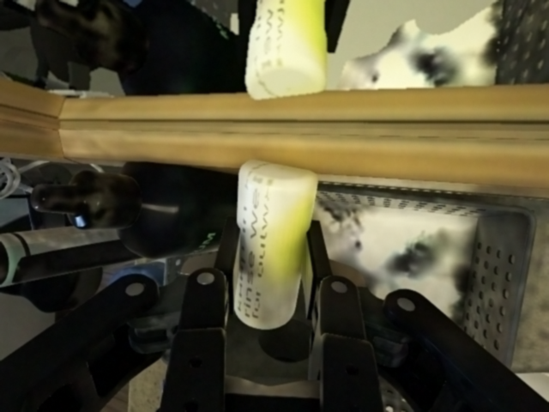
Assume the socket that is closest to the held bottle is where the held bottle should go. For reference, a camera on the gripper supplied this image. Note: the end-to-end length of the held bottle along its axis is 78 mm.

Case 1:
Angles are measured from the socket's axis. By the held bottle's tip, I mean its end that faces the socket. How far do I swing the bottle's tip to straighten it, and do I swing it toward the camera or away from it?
6°, toward the camera
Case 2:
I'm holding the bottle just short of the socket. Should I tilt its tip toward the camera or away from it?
Toward the camera.
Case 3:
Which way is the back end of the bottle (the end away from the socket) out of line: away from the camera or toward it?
Toward it
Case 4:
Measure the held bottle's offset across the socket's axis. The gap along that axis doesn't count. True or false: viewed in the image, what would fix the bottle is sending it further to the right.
True
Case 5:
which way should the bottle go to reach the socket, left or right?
right
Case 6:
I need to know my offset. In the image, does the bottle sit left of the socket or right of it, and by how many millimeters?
Left of it, 14.1 mm
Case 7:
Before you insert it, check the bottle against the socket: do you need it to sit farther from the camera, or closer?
Farther
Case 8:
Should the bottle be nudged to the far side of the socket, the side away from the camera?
Yes
